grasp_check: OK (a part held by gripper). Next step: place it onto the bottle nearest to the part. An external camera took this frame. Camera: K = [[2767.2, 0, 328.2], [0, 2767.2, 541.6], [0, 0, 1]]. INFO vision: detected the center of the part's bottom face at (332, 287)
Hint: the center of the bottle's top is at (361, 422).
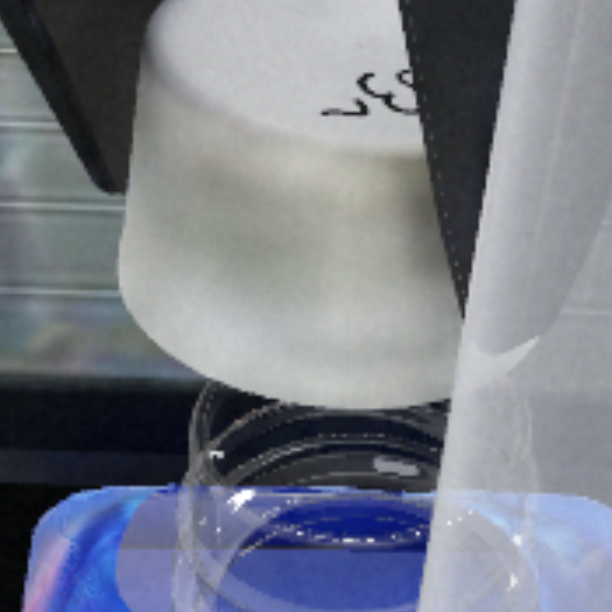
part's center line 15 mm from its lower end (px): (348, 148)
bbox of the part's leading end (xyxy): [118, 178, 545, 410]
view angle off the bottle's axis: 45°
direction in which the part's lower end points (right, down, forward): [-0.10, 0.79, 0.61]

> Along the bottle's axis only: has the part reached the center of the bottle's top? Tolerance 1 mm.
no
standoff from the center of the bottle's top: 17 mm
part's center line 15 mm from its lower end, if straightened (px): (330, 164)
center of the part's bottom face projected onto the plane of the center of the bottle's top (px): (334, 412)
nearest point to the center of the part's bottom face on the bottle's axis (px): (359, 297)

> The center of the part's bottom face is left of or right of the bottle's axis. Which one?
left

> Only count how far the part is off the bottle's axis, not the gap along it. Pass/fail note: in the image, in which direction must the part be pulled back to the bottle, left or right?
Right

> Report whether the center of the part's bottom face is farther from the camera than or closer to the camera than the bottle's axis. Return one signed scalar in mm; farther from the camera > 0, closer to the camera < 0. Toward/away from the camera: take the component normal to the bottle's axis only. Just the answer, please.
+1

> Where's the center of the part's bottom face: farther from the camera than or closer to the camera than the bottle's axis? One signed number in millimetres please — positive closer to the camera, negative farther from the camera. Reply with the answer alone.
-1

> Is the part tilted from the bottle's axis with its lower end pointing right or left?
left

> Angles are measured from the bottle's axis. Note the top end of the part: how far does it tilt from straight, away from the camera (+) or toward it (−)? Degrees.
10°

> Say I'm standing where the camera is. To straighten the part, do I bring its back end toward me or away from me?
Toward
